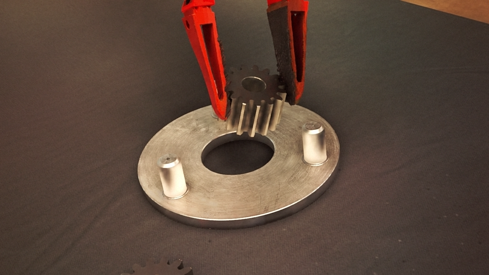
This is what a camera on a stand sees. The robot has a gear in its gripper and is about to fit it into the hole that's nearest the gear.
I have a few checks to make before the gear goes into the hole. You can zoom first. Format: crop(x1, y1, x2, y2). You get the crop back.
crop(170, 60, 330, 220)
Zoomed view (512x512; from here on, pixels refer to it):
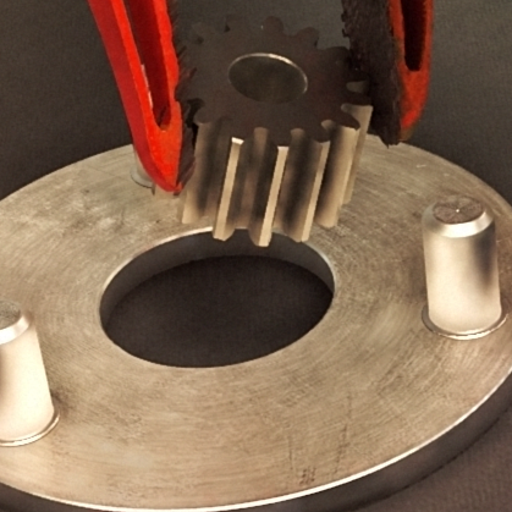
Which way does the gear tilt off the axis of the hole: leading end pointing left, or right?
Left
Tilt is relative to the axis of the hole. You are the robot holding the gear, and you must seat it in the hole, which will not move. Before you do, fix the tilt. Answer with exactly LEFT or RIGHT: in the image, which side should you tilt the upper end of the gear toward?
LEFT
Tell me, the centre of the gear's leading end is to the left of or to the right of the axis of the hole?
Right
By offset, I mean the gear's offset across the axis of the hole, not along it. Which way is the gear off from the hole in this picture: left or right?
right
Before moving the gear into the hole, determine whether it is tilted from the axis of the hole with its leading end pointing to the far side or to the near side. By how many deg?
9.3° to the far side
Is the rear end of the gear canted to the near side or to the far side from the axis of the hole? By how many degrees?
9.3° to the near side
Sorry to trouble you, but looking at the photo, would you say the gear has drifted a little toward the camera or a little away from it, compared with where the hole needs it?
toward
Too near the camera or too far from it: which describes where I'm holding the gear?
Too near the camera.
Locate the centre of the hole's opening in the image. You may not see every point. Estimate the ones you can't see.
(216, 293)
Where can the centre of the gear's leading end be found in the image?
(247, 176)
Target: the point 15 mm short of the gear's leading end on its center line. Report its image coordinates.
(259, 119)
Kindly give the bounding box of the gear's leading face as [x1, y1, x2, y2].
[143, 111, 349, 247]
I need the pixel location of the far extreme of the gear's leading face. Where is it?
(240, 111)
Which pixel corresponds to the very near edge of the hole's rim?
(225, 365)
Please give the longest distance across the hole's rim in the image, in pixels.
238
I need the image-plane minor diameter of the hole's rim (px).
137
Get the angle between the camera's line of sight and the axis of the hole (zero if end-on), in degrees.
54.9
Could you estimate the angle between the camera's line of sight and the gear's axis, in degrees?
50.6
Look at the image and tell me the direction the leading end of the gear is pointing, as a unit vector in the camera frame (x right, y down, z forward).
[-0.15, 0.73, 0.66]
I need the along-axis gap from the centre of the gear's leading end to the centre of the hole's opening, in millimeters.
30.2
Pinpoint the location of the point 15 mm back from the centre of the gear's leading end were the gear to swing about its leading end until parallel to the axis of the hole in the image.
(238, 113)
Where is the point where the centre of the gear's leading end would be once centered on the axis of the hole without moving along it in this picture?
(197, 174)
